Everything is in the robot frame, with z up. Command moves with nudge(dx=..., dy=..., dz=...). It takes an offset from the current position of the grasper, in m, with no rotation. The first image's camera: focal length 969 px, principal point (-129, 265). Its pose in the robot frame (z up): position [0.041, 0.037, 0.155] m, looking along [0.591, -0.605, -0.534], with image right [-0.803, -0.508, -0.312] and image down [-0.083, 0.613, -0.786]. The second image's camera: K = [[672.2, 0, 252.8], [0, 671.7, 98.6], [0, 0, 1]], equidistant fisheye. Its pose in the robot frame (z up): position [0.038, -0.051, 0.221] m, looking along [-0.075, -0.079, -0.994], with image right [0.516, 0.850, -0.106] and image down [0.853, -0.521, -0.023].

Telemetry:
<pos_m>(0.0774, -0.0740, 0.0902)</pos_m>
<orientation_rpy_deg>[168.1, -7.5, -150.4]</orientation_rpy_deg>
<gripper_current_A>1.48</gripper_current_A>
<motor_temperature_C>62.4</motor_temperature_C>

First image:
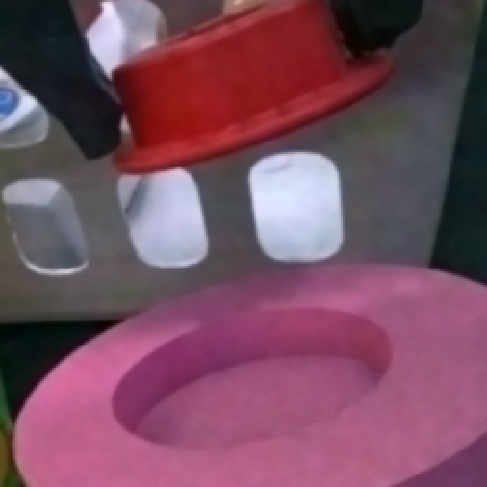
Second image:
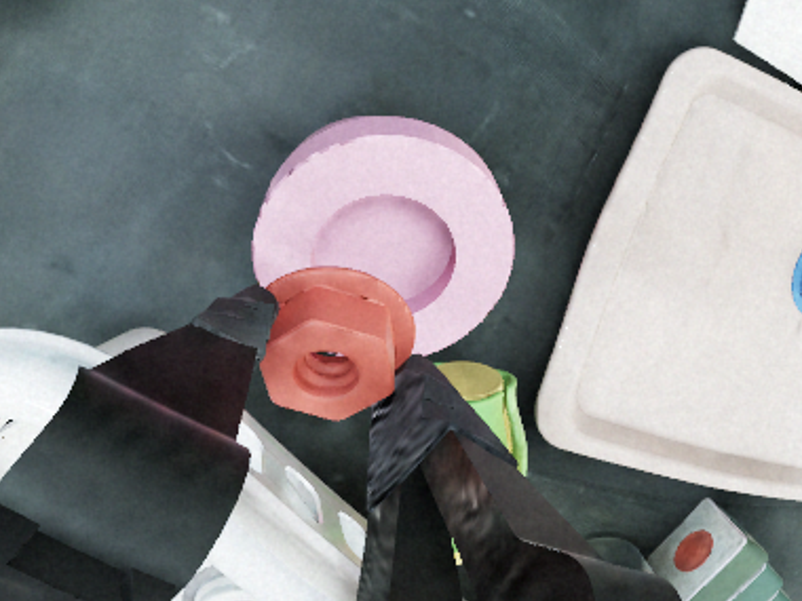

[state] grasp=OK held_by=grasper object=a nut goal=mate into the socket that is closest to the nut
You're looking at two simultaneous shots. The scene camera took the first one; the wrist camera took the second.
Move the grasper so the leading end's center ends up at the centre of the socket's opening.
nudge(dx=-0.0008, dy=0.0156, dz=-0.0285)
